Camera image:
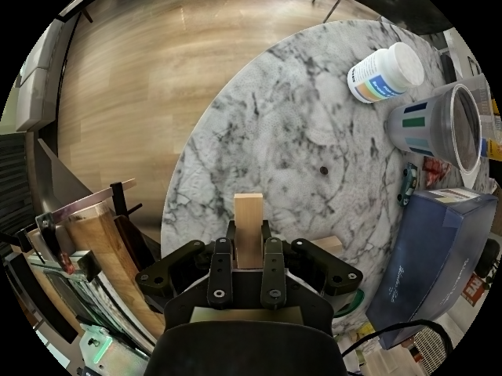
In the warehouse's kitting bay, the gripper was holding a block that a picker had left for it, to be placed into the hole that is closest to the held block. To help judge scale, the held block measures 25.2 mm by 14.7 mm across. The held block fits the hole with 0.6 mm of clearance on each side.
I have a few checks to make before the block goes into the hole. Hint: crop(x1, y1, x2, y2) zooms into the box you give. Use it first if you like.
crop(200, 180, 340, 320)
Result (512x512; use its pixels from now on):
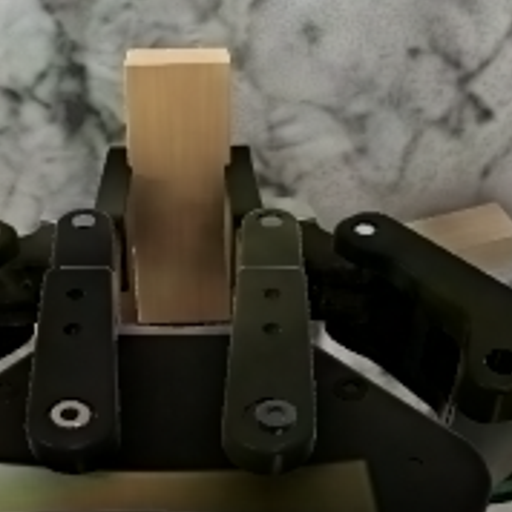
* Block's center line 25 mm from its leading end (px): [181, 235]
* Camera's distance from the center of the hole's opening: 18.9 cm
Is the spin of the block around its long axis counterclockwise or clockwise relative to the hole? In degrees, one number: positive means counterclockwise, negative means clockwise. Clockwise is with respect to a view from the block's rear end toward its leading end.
+1.4
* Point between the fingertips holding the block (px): [181, 179]
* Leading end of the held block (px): [183, 308]
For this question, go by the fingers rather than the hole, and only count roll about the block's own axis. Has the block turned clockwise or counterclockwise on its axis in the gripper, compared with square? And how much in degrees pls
1.0° counterclockwise
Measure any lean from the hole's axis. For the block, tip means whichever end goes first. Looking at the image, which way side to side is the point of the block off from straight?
Right
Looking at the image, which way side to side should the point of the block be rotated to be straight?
Left
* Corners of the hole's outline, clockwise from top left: [136, 323], [227, 326], [230, 362], [131, 359]
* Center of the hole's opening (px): [181, 342]
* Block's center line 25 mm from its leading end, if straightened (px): [187, 236]
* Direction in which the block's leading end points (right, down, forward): [0.02, 0.98, 0.21]
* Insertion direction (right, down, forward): [-0.03, 0.97, 0.24]
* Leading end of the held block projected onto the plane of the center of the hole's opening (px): [183, 322]
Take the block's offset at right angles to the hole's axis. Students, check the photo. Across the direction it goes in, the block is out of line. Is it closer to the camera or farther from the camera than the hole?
Farther
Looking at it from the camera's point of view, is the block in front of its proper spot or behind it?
behind
